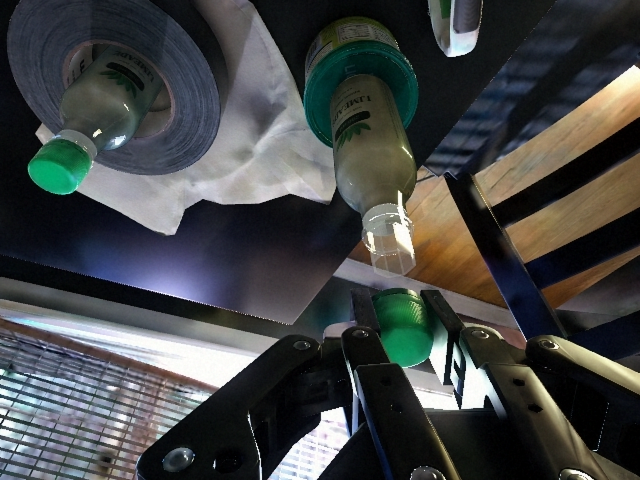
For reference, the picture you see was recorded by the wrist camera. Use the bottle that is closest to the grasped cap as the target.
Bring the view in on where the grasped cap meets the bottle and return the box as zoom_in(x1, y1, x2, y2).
zoom_in(310, 210, 480, 380)
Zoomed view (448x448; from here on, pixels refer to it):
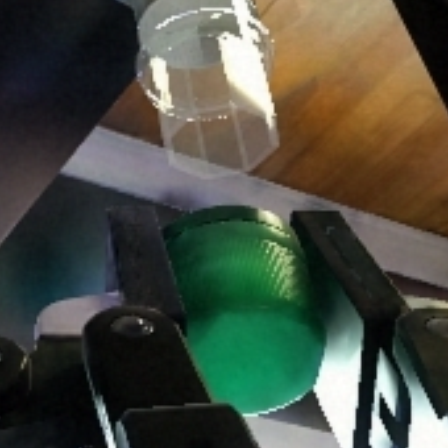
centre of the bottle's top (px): [221, 141]
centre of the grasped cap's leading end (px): [222, 262]
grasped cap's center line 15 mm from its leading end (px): [237, 334]
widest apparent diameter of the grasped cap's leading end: 158 px
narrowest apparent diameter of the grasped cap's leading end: 111 px
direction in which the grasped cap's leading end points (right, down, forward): [0.01, -0.57, 0.82]
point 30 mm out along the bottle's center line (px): [251, 288]
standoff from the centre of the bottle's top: 22.9 mm
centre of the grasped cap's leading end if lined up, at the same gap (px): [243, 250]
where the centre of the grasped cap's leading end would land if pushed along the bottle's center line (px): [202, 154]
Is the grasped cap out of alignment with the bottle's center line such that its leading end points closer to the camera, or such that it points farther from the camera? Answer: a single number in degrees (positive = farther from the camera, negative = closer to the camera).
+11
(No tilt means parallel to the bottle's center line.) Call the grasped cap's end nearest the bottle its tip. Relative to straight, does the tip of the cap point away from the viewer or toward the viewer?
away
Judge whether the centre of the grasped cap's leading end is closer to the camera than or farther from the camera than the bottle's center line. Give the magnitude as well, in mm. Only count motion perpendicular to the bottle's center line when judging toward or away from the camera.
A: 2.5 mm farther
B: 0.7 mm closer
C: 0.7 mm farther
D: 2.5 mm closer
A
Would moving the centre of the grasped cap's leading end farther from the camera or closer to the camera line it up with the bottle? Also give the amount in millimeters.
2.5 mm closer
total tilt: 11 deg
